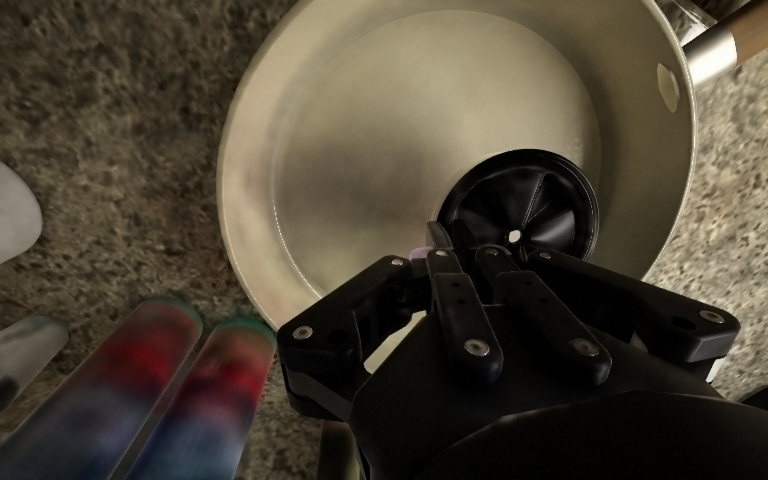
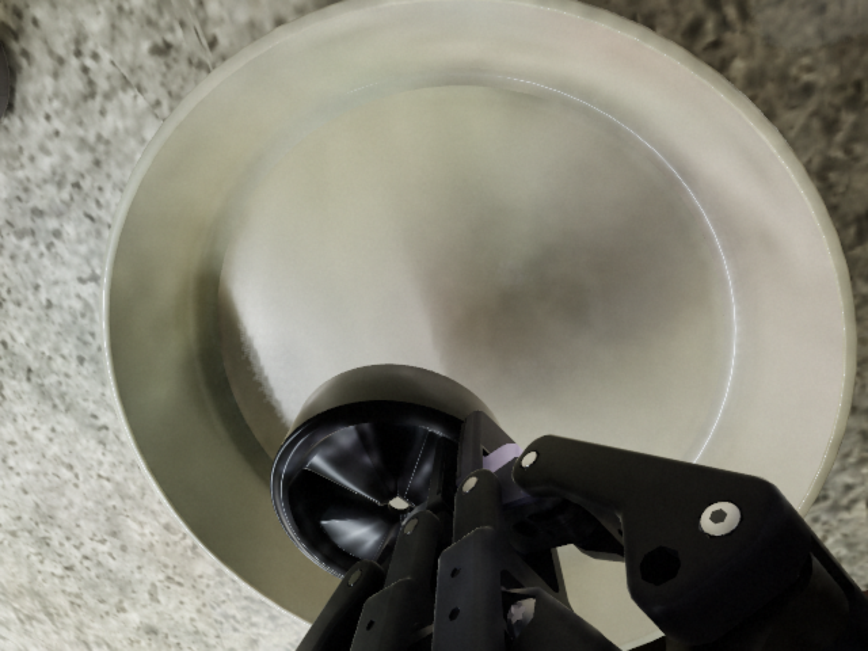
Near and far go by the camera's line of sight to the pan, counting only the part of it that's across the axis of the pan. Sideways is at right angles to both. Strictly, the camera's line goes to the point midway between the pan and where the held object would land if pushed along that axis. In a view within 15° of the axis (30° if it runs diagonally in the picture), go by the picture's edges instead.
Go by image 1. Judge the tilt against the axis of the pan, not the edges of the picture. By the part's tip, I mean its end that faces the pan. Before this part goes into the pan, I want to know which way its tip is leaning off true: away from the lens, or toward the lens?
Away from the lens
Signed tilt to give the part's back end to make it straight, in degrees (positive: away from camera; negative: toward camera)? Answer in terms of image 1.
+4°
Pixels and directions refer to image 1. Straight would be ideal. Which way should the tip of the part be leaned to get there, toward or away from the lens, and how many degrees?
Toward the lens, 4°
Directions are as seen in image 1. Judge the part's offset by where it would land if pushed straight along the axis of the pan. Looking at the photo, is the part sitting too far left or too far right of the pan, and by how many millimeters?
Too far right, 20.2 mm
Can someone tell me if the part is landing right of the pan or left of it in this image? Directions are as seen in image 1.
It's landing right of it.
